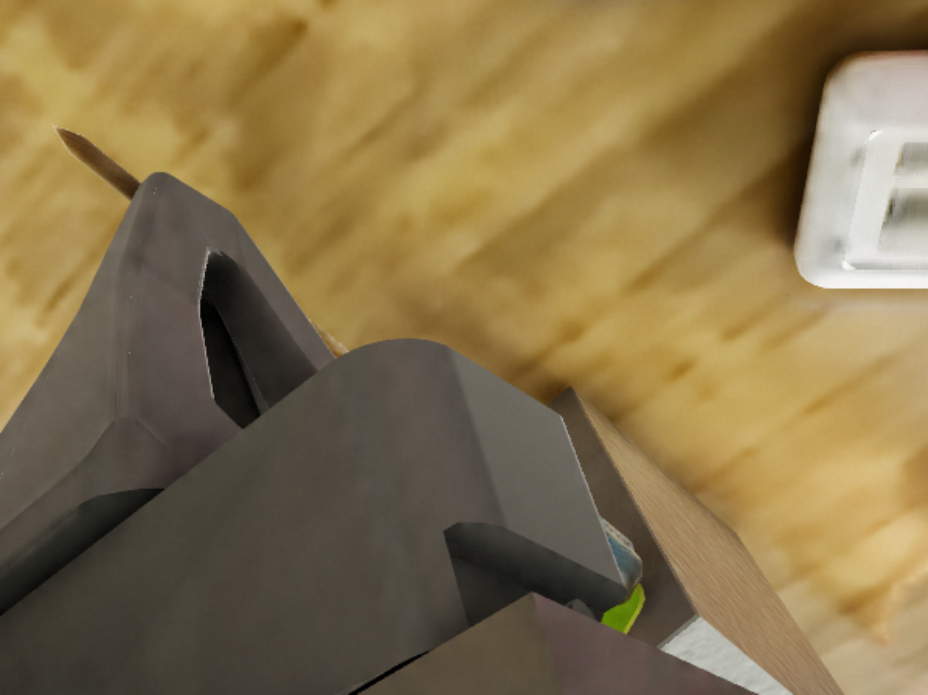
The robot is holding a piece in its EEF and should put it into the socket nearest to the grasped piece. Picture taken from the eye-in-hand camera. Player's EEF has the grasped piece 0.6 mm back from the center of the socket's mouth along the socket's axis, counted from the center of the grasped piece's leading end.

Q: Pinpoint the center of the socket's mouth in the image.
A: (592, 615)
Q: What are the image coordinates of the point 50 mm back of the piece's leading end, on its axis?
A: (412, 418)
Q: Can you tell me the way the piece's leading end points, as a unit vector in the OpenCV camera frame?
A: [0.71, 0.58, 0.41]
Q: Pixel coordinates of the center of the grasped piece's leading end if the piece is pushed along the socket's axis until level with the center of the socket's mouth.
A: (621, 585)
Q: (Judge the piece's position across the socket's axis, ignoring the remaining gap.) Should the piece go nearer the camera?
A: No
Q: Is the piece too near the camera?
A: Yes
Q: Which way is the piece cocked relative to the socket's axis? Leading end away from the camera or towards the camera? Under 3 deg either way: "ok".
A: Away
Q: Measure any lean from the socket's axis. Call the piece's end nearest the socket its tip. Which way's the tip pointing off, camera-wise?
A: Away from the camera.
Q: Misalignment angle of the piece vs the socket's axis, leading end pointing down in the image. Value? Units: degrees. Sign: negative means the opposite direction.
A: -1
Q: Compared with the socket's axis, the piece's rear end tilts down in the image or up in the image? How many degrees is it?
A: Down, 1 deg
